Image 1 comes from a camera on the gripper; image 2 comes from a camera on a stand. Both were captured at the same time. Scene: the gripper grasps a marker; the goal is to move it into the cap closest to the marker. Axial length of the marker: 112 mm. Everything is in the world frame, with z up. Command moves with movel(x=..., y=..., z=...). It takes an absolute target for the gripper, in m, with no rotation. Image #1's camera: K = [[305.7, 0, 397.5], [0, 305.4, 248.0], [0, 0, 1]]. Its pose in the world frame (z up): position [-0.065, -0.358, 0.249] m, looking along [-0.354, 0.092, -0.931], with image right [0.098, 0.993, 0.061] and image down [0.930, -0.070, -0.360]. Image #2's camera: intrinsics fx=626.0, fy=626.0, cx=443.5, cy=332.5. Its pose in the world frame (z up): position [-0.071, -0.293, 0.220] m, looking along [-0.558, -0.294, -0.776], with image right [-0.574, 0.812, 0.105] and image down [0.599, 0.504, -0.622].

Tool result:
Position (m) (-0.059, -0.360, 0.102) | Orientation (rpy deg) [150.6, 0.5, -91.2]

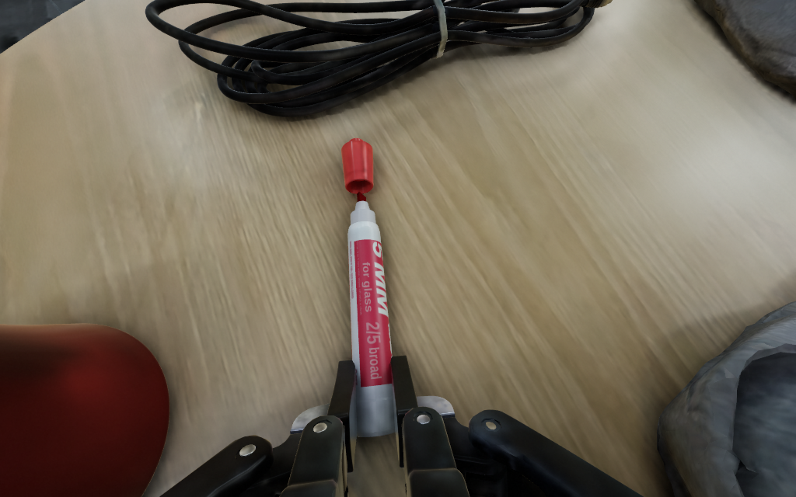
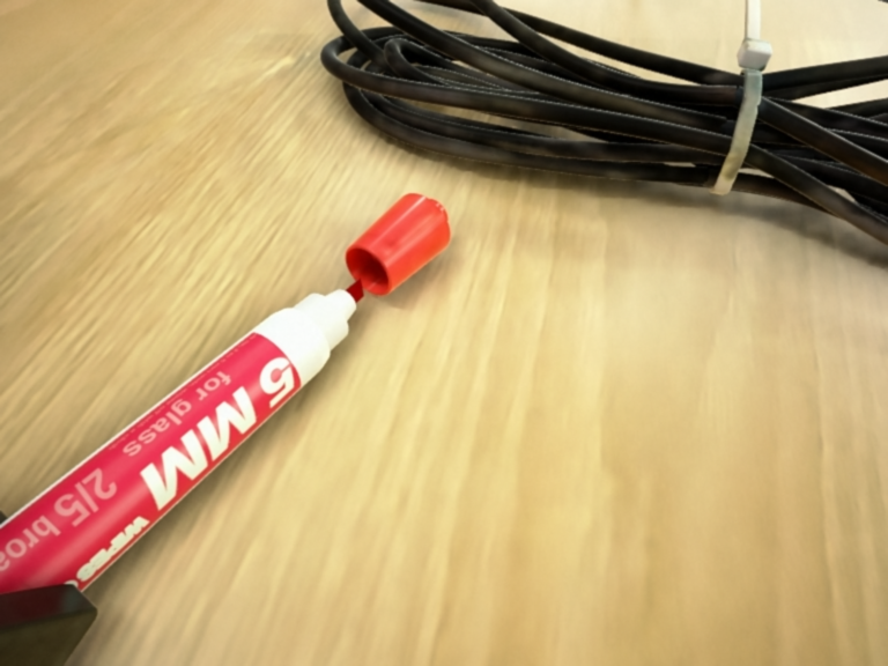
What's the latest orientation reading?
[150.6, 0.5, -91.2]

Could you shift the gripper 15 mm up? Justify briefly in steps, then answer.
Now at (-0.059, -0.360, 0.102)
Move by (0.000, 0.000, 0.015)
x: -0.059 + 0.000 = -0.059
y: -0.360 + 0.000 = -0.360
z: 0.102 + 0.015 = 0.117
Answer: movel(x=-0.059, y=-0.360, z=0.117)

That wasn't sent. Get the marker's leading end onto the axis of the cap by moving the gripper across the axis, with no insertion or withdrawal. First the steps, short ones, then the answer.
Now at (-0.059, -0.360, 0.102)
Move by (0.000, 0.000, 0.002)
x: -0.059 + 0.000 = -0.059
y: -0.360 + 0.000 = -0.360
z: 0.102 + 0.002 = 0.104
Answer: movel(x=-0.059, y=-0.360, z=0.104)
